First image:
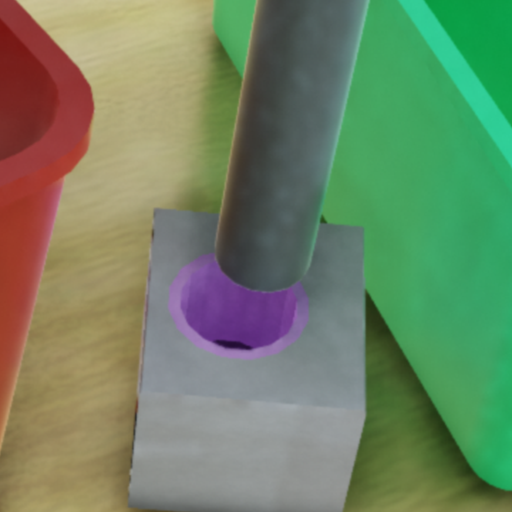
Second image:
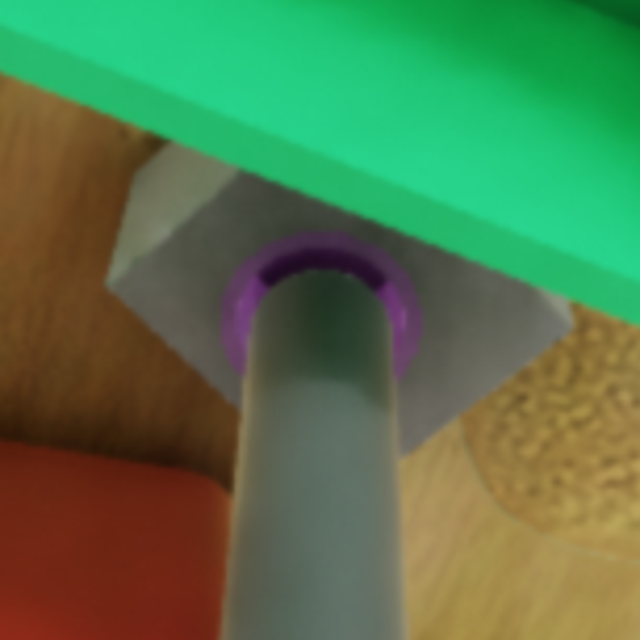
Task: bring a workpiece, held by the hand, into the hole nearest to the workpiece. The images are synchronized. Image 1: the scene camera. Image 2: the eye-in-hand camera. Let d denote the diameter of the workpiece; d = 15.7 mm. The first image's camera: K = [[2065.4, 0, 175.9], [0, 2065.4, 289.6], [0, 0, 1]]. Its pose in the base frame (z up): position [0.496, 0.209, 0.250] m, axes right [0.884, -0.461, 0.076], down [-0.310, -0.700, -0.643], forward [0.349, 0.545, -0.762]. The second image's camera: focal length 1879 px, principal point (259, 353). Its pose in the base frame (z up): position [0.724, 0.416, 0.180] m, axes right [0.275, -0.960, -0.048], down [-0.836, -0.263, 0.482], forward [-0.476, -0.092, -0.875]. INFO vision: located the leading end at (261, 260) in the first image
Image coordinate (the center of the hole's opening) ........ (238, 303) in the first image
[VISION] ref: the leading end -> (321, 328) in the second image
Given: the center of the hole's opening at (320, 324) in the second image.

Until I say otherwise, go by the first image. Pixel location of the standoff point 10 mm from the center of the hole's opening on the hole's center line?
(244, 264)

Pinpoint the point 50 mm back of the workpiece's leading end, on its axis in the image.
(305, 35)

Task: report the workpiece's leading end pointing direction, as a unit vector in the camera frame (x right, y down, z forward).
[-0.10, 0.65, 0.75]

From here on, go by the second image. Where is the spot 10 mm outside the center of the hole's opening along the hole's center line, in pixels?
(318, 366)

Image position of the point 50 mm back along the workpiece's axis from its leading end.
(315, 585)

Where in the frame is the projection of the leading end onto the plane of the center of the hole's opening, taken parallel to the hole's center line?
(322, 294)

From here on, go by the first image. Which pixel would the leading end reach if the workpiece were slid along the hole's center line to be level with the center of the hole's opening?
(255, 292)

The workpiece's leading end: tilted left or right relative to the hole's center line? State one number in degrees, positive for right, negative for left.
-1

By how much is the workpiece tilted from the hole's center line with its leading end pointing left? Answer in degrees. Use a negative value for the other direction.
1

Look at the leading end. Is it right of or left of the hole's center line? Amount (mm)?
Right, 2.5 mm

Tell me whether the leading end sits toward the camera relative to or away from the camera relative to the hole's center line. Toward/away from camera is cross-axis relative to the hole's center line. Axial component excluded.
Away

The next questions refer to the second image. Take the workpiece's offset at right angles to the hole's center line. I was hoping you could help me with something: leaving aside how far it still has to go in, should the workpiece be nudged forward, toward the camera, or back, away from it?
back

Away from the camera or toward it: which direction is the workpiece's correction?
Away from the camera.
